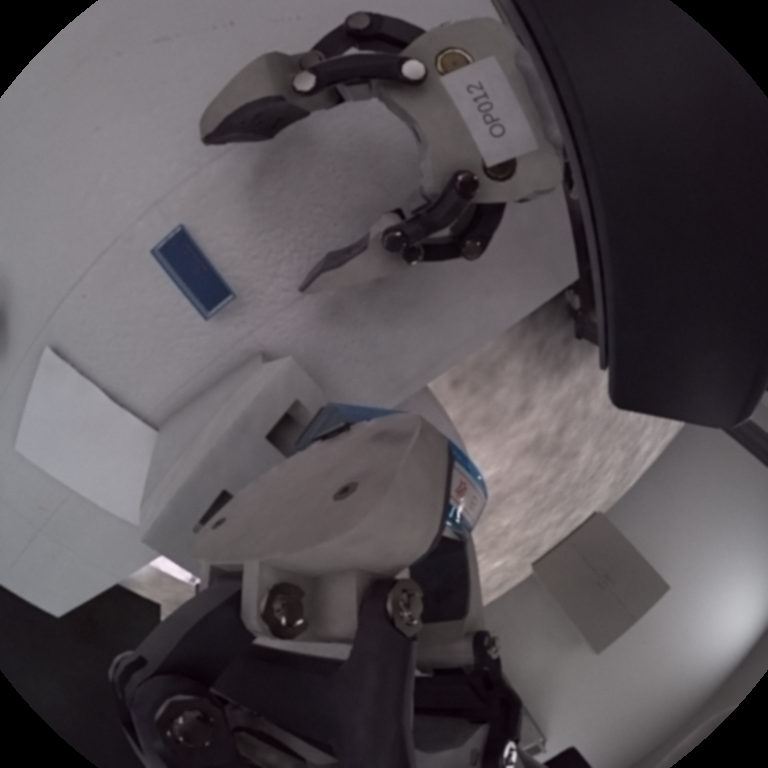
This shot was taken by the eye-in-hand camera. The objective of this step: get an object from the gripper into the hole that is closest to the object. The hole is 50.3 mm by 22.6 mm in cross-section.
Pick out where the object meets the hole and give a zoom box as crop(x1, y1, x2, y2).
crop(190, 190, 570, 570)
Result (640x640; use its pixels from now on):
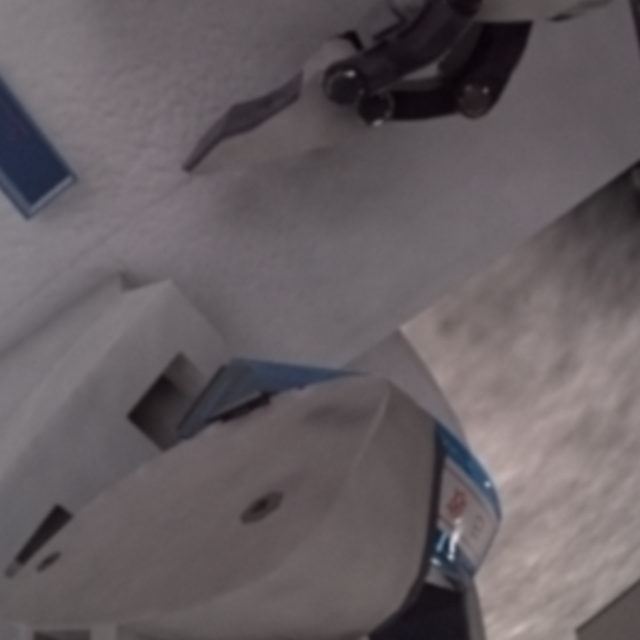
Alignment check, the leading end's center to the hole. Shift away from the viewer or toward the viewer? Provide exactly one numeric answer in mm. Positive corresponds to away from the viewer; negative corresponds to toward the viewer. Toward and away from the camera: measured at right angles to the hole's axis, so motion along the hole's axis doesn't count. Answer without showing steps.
0
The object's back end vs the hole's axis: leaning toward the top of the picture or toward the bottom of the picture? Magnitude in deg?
1° down
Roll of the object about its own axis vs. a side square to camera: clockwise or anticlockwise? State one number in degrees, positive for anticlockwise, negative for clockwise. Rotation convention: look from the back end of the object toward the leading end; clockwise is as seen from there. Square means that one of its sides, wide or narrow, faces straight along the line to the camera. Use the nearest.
-20
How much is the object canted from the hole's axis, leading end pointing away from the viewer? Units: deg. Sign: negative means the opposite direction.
4
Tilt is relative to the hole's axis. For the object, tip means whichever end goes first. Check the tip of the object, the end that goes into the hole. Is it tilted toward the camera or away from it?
Away from it
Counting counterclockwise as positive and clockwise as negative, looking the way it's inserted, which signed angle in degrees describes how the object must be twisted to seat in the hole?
-4°
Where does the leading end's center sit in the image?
(268, 456)
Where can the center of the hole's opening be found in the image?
(216, 445)
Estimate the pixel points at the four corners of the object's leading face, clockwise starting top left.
(220, 363), (347, 476), (312, 534), (173, 428)
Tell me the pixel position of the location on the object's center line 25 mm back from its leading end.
(335, 474)
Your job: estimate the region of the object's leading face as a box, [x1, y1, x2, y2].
[173, 363, 347, 534]
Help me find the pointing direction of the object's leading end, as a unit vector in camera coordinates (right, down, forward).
[-0.60, 0.04, 0.80]
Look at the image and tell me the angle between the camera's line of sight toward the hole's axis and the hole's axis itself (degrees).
31
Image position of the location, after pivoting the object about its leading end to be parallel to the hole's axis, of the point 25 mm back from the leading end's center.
(341, 473)
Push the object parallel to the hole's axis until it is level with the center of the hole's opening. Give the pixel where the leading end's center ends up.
(216, 442)
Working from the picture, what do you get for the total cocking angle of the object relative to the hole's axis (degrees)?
4
